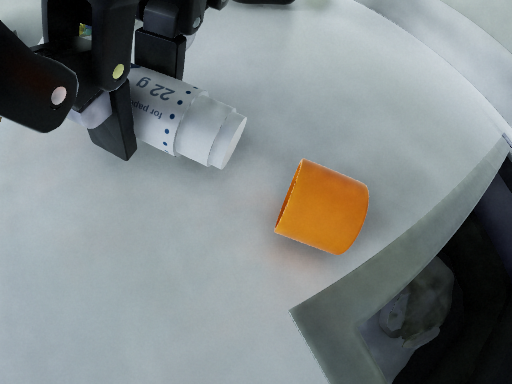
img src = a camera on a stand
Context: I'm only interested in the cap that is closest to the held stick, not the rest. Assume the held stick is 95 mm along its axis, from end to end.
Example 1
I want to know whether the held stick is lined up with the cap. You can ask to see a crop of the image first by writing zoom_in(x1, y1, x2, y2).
zoom_in(90, 50, 370, 330)
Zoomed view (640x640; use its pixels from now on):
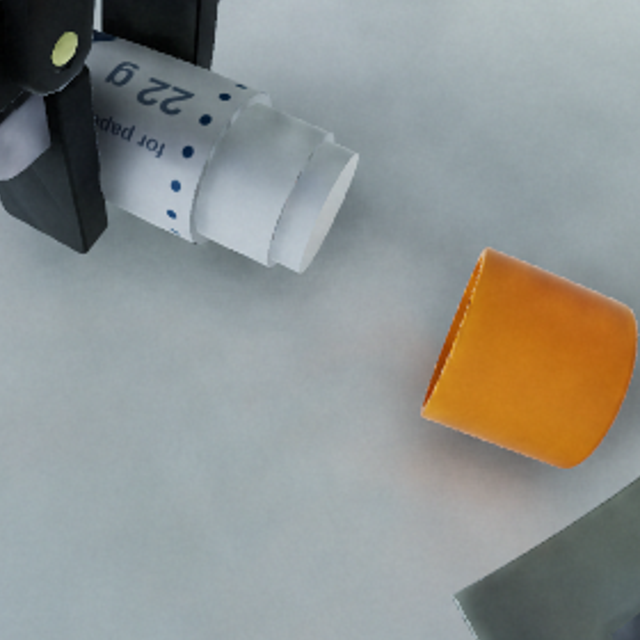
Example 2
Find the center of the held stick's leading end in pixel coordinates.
[329, 213]
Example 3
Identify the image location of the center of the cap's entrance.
[453, 331]
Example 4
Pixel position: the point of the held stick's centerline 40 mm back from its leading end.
[125, 123]
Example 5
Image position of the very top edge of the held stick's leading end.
[358, 154]
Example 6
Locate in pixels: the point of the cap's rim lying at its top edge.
[482, 254]
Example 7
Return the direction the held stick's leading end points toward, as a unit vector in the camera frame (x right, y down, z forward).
[0.90, 0.43, 0.05]
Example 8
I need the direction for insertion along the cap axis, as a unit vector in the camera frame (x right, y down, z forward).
[0.93, 0.36, -0.07]
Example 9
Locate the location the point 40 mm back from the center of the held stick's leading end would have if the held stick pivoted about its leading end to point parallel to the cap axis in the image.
[130, 146]
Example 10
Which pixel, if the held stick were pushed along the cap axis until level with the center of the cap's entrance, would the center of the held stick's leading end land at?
[476, 268]
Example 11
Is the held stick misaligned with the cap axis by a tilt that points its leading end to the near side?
no
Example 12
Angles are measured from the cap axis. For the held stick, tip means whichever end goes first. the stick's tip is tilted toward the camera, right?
no
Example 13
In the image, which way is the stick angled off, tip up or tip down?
Tip down
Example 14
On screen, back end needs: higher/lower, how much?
Lower, 5°
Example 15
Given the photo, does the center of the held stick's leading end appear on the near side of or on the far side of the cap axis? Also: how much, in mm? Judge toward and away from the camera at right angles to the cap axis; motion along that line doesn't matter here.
Unclear from this view: somewhere between 1 mm to the far side and 19 mm to the far side. I'd look again from closer, or from another side.
